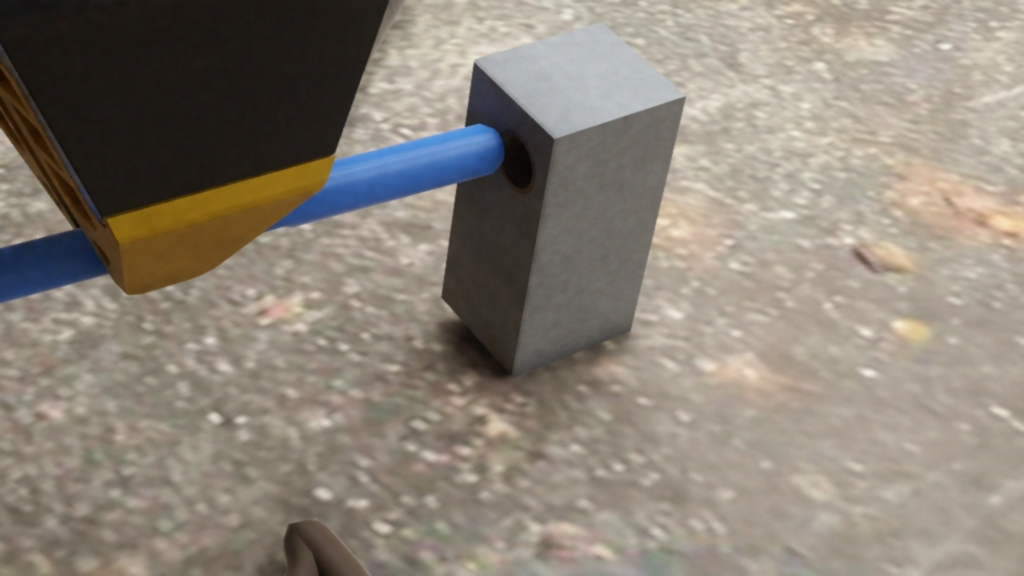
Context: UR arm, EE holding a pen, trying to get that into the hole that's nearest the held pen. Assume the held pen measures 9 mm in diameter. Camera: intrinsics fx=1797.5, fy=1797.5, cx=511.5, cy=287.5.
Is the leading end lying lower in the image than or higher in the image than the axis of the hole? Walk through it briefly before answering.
Leading end at (493, 146), hole at (515, 162)
Gap along the axis ≈ 2.4 mm
Pushed straight in, it lands at (504, 143)
Its miss has a component of 21.6 px toward the top of the picture
Scale that way ≈ 5.66 px/mm
Offset = 21.6 / 5.66 = 3.8 mm
Final answer: Higher
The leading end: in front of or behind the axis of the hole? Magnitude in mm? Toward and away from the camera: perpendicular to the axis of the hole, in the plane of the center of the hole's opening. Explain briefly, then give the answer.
Leading end at (493, 146), hole at (515, 162)
Gap along the axis ≈ 2.4 mm
Pushed straight in, it lands at (504, 143)
Its miss has a component of 5.4 px away from the viewer
Scale that way ≈ 2.91 px/mm
Offset = 5.4 / 2.91 = 1.9 mm
Final answer: 1.9 mm behind
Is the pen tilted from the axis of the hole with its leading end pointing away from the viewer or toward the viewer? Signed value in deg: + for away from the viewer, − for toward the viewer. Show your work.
If it were straight, the pen would be seen about 59° from end-on
It's seen about 58° from end-on
Its tail end leans 59 - 58 = 1° toward the viewer, so its leading end points away from the viewer
Final answer: 1
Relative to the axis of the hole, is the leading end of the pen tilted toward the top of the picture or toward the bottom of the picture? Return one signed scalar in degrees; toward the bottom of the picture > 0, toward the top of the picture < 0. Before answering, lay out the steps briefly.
Leading end at (493, 146)
50 mm back along its center line: (240, 213)
If it were straight, that would be at (241, 227)
The difference has a component of 14.3 px toward the top of the picture
At about 6.16 px/mm, that's 14.3 / 6.16 = 2.3 mm
Its tail end leans asin(2.3 / 50) = 3° that way, so its leading end points toward the bottom of the picture
Final answer: 3
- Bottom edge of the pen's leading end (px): (499, 170)
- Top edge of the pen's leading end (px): (486, 123)
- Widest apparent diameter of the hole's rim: 56 px
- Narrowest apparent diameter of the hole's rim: 29 px
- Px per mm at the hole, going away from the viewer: 2.9
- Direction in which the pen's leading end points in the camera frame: [0.82, -0.26, 0.52]
